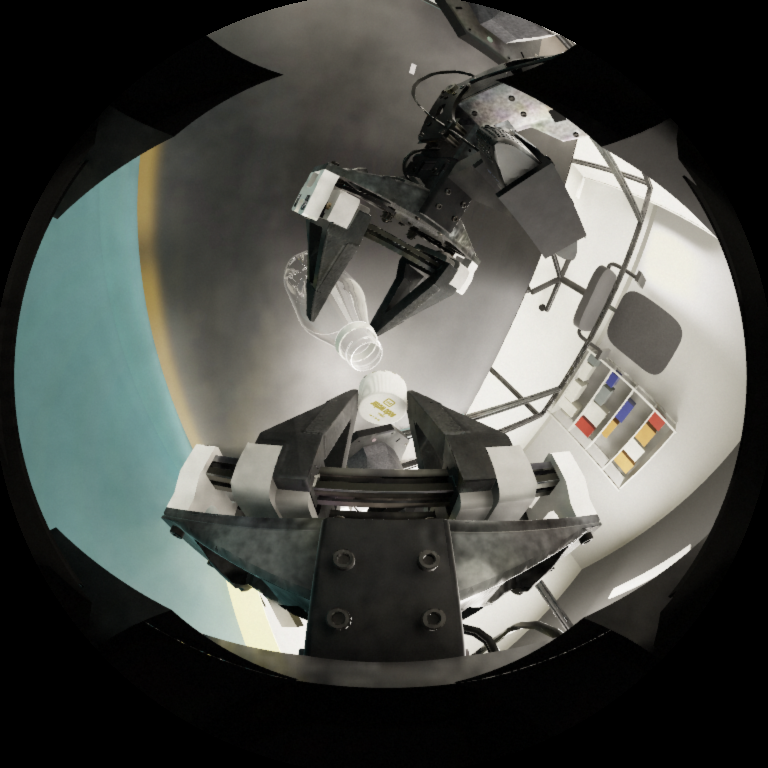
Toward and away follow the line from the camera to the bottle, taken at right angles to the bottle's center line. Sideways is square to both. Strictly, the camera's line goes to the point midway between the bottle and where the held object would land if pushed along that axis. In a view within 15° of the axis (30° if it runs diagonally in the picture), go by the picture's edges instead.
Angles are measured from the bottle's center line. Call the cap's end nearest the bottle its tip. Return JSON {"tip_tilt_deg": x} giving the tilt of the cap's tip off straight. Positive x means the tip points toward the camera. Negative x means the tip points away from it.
{"tip_tilt_deg": -12.1}

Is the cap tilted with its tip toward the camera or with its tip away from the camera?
It's tilted 12.1° with its tip away from the camera.

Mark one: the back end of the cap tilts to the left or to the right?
left

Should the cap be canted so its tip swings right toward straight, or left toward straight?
Left

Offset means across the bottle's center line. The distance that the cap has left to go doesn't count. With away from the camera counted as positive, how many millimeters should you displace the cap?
-7 mm

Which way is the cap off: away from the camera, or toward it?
away

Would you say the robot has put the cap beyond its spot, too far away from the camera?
Yes
